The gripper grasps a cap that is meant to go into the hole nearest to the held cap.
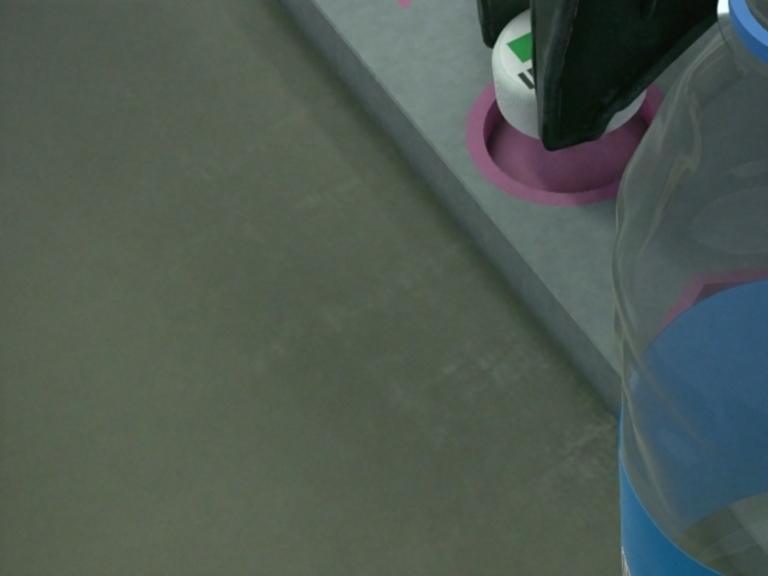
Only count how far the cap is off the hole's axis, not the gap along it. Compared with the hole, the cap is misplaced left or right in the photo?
Right
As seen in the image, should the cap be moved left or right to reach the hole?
Left
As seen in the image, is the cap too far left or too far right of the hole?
Too far right
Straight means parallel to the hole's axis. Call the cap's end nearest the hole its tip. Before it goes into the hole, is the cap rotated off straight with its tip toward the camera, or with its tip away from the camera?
It's rotated with its tip toward the camera.
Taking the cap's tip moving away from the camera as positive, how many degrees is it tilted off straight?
-2°
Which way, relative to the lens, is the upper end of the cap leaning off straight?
Away from the lens
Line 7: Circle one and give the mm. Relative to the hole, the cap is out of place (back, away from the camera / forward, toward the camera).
Back, away from the camera, 1.7 mm
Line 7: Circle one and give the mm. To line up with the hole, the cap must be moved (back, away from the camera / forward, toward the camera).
Forward, toward the camera, 1.7 mm
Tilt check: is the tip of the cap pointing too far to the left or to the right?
right
